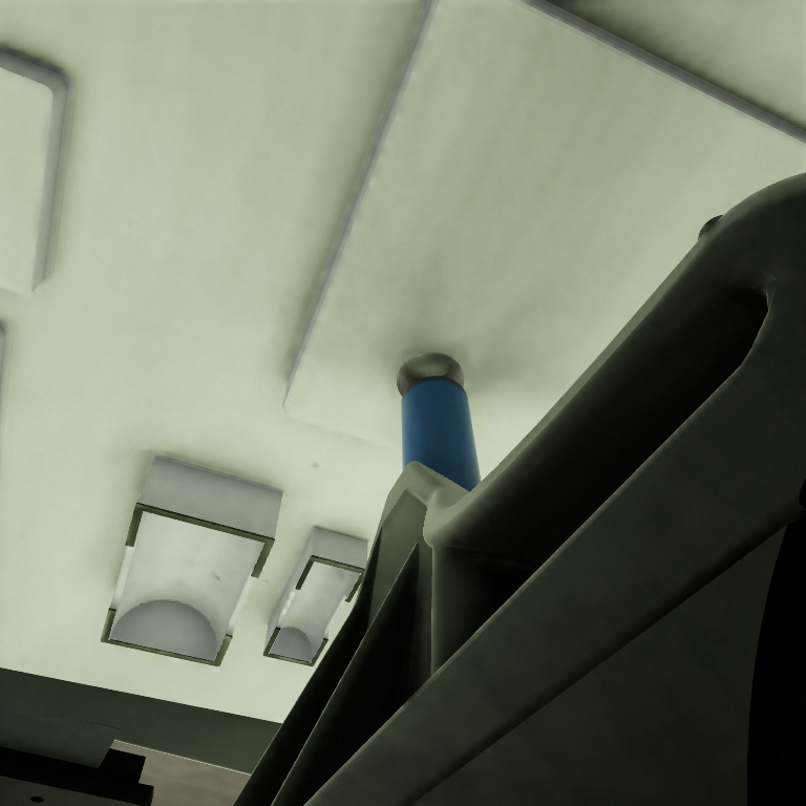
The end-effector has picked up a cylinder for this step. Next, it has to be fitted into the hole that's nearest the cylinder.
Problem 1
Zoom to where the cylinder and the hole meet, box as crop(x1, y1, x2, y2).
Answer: crop(330, 320, 540, 530)
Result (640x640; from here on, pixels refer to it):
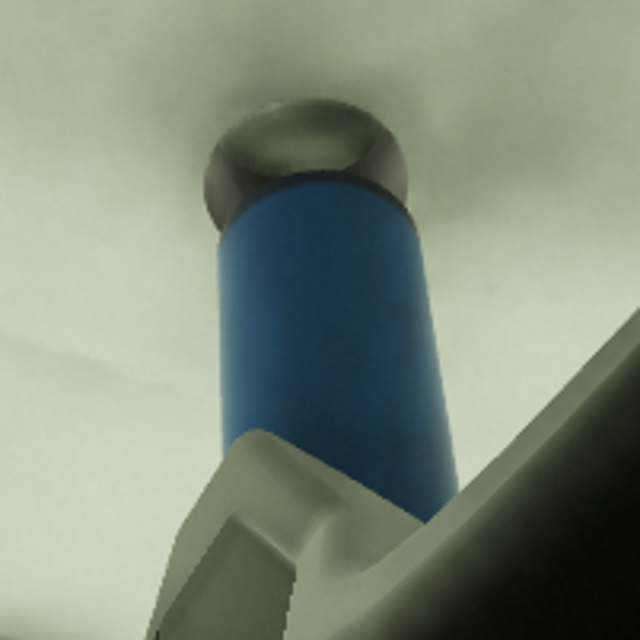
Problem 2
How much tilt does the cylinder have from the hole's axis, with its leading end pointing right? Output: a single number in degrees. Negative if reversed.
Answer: 0
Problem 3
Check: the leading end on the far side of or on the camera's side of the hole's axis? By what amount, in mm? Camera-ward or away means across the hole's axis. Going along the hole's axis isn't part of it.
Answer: 0.0 mm
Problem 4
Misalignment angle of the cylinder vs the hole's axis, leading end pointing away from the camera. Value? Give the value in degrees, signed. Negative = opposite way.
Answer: 0
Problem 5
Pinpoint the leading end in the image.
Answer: (318, 252)
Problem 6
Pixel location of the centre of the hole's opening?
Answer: (306, 187)
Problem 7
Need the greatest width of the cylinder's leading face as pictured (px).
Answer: 204 px
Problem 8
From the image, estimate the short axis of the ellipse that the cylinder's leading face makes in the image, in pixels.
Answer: 166 px
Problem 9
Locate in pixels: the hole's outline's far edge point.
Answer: (313, 269)
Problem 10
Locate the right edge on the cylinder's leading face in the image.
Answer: (420, 243)
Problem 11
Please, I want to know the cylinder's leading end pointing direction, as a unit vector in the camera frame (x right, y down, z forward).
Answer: [-0.01, -0.58, 0.81]
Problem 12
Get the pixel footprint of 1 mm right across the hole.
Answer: 12.1
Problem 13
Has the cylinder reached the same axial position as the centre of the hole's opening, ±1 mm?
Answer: no
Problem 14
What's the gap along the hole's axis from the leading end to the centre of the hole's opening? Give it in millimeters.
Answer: 9.3 mm
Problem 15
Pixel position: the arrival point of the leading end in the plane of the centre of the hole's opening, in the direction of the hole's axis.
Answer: (312, 186)
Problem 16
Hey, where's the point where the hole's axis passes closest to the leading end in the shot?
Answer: (312, 252)
